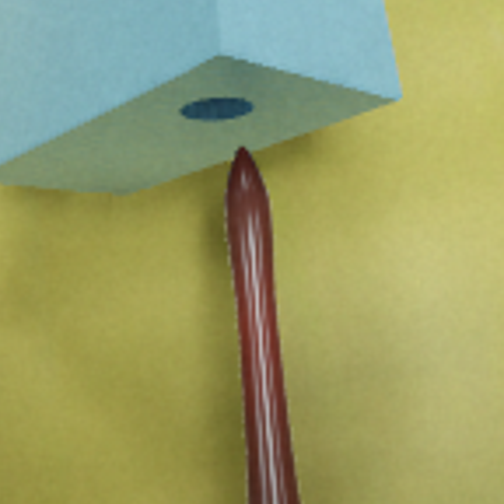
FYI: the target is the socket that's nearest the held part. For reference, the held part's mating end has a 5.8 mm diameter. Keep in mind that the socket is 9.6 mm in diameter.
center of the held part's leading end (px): (241, 144)
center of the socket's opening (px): (217, 109)
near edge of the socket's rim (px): (215, 97)
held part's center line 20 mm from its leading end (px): (258, 325)
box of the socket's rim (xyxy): [179, 97, 254, 120]
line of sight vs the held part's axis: 77.1°
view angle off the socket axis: 72.8°
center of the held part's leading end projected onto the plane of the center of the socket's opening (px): (239, 111)
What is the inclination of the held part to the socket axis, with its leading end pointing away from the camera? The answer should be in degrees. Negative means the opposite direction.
-1.5
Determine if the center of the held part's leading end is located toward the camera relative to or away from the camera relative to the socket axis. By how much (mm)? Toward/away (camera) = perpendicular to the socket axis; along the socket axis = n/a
away, 1.5 mm
